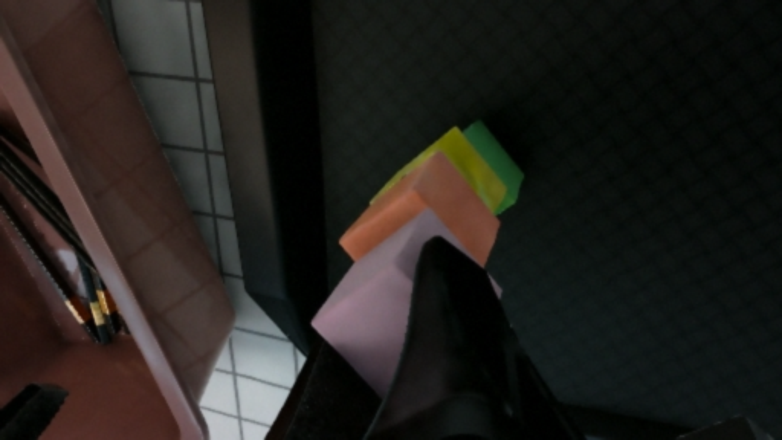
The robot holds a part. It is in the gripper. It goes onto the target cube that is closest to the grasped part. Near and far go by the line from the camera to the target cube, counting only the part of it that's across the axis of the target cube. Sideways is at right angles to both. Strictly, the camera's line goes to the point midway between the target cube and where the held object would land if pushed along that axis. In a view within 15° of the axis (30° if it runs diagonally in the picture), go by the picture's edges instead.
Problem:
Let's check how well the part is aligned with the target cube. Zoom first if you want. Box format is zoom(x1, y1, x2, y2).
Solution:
zoom(250, 110, 580, 440)
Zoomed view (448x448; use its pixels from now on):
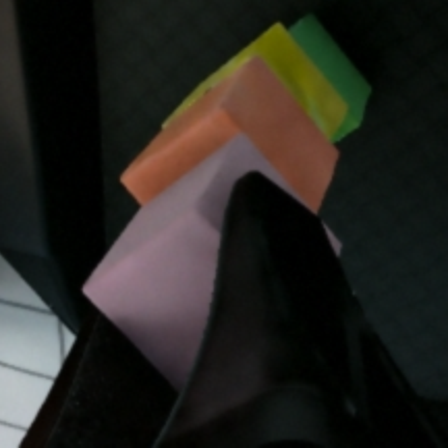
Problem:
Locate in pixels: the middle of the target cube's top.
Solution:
[213, 199]
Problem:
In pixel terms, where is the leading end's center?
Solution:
[237, 225]
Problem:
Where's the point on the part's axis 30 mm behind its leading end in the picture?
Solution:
[199, 302]
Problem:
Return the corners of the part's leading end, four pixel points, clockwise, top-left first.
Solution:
[139, 208], [242, 129], [343, 243], [233, 310]
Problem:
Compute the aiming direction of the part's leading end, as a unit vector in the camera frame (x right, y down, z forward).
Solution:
[0.30, -0.42, 0.86]
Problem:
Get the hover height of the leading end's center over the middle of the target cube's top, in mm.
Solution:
2.6 mm
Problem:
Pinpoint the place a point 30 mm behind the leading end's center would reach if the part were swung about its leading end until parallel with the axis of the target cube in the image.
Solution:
[197, 301]
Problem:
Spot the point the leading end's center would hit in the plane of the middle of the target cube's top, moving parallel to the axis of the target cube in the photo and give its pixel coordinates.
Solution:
[240, 219]
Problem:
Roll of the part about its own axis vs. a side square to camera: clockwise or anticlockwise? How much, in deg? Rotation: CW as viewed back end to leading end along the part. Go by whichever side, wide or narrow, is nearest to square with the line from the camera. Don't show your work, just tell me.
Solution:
Clockwise, 25°
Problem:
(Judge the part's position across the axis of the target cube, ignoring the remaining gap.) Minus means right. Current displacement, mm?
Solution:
-7.8 mm
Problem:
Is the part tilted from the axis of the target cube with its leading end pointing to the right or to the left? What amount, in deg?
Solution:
Left, 1°
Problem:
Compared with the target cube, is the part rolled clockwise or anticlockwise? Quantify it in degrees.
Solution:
Anticlockwise, 1°
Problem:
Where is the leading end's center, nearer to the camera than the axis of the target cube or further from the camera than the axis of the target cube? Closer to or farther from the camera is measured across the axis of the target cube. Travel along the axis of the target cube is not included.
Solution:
Further
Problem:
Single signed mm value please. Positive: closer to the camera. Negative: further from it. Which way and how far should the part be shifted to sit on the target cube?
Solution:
1.2
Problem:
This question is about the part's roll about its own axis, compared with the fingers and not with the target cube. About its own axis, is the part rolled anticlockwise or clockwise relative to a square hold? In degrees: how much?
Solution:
0°
